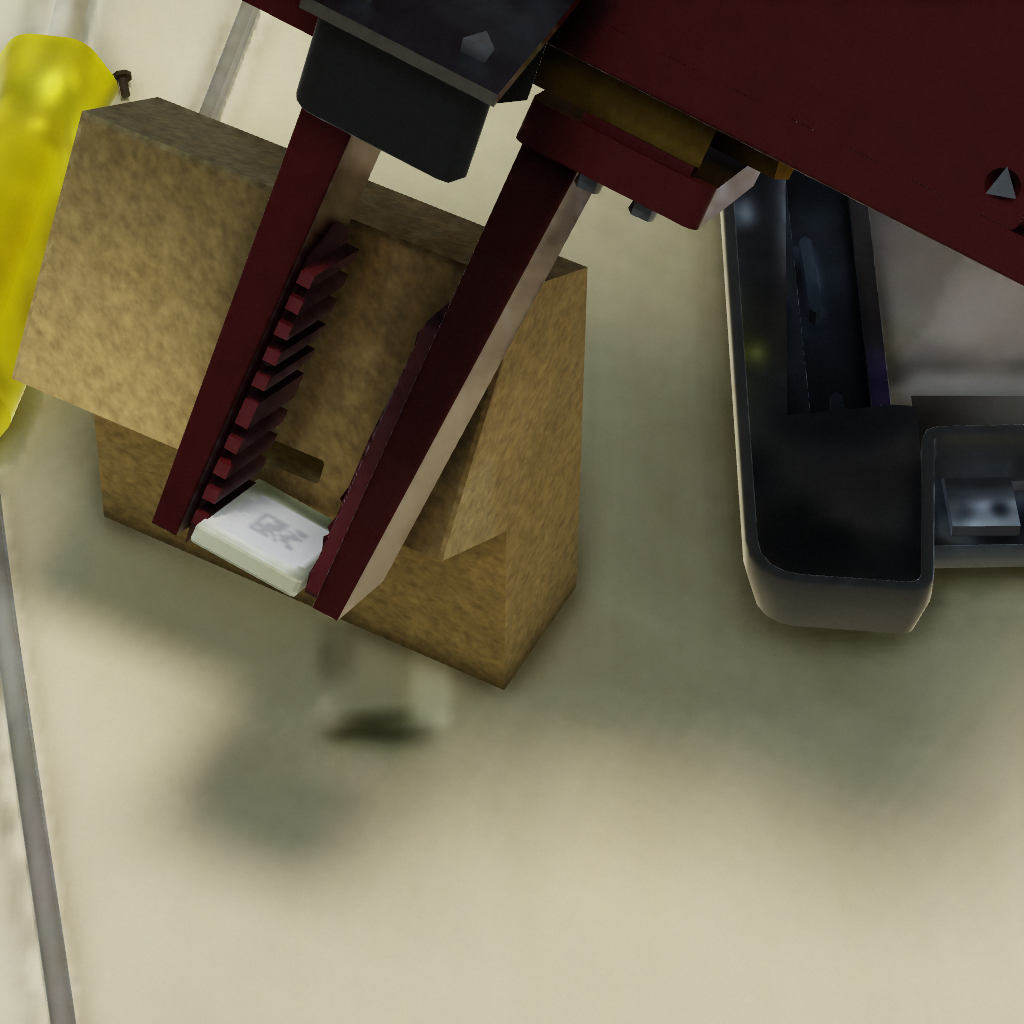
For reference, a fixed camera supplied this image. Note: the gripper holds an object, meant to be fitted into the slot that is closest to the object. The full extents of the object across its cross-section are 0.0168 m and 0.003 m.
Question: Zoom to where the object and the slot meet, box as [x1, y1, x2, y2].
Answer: [160, 280, 560, 680]
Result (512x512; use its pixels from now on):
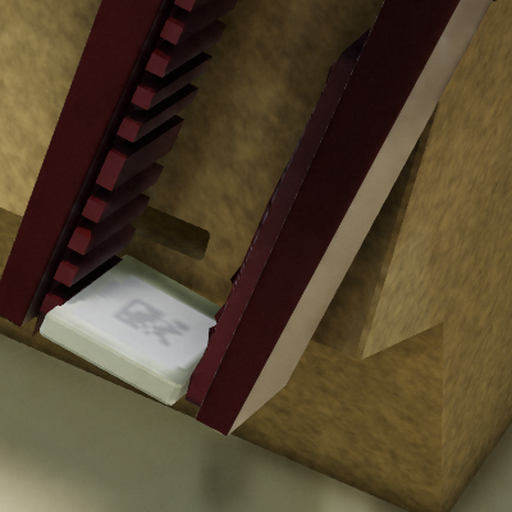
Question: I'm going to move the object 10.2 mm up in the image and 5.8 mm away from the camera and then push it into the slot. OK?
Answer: Not yet. Tilt the object's back end 6° up in the image and 4° away from the camera, pivoting on its leading end. Roll it 9° counterclockwise, as seen from its back end. Then make that move, and guide it straight in.
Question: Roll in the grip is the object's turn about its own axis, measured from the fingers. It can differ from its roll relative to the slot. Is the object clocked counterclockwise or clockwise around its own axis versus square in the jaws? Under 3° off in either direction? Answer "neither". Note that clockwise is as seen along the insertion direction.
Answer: neither
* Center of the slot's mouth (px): [140, 218]
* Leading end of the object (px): [185, 298]
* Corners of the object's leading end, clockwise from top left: [126, 251], [255, 323], [245, 345], [116, 273]
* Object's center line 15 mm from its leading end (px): [141, 333]
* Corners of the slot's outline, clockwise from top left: [78, 176], [211, 232], [202, 262], [69, 205]
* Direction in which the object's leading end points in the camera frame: [0.28, -0.25, 0.93]
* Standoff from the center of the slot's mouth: 7.7 mm
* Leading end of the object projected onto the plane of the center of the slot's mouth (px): [215, 286]
